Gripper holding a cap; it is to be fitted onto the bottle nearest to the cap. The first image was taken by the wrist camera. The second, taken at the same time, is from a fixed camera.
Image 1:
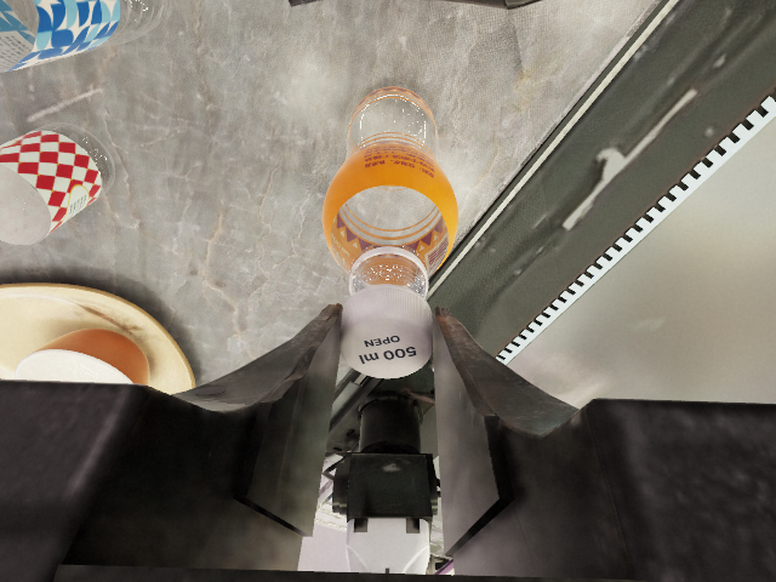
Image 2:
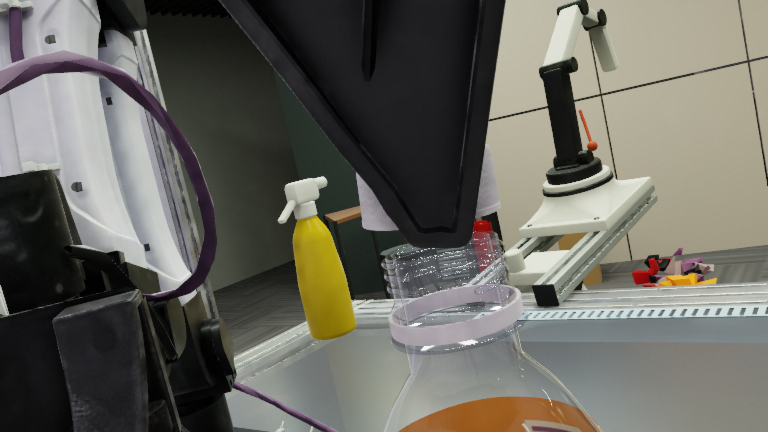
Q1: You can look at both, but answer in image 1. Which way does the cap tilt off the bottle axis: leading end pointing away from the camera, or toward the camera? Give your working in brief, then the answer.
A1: Leading end at (386, 319)
10 mm back along its center line: (386, 340)
If it were straight, that would be at (386, 339)
The difference has a component of 1.7 px away from the camera
At about 2.37 px/mm, that's 1.7 / 2.37 = 0.7 mm
Its back end leans asin(0.7 / 10) = 4° that way, so its leading end points toward the camera
Answer: Toward

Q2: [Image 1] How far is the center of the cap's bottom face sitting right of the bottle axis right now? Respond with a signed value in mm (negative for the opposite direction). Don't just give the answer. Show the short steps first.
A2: Leading end at (386, 319), bottle at (387, 307)
Gap along the axis ≈ 6.6 mm
Pushed straight on, it lands at (387, 307)
Its miss has a component of 0.3 px right
Scale that way ≈ 2.89 px/mm
Offset = 0.3 / 2.89 = 0.1 mm
Answer: +0.1

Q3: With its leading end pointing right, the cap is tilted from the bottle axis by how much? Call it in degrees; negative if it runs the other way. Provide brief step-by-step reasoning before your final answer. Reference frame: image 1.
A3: Leading end at (386, 319)
10 mm back along its center line: (386, 340)
If it were straight, that would be at (386, 339)
The difference has a component of 0.2 px left
At about 3.16 px/mm, that's 0.2 / 3.16 = 0.1 mm
Its back end leans asin(0.1 / 10) = 1° that way, so its leading end points right
Answer: +1

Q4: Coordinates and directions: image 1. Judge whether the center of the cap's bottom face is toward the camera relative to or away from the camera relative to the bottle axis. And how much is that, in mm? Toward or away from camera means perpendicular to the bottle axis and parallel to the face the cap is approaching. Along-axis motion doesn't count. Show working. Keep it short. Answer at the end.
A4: Image 1: leading end at (386, 319), bottle at (387, 307)
Image 2: leading end at (431, 216), bottle at (438, 245)
Let g be the gap along the axis, d the offset away from image 1's camera, and s the offset to the right in image 1
s ≈ 0.1 mm
In image 1 it looks 3.8 mm out along the axis: 0.61 g + 0.79 d = 3.8
In image 2 it looks 6.5 mm out along the axis: 0.99 g - 0.01 d + 0.17 s = 6.5
Solving: g = 6.5 mm, d = -0.2 mm
Answer: Toward, 0.2 mm
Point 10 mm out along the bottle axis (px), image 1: (386, 326)
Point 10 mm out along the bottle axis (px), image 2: (428, 201)
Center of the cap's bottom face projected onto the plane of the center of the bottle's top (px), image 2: (437, 245)
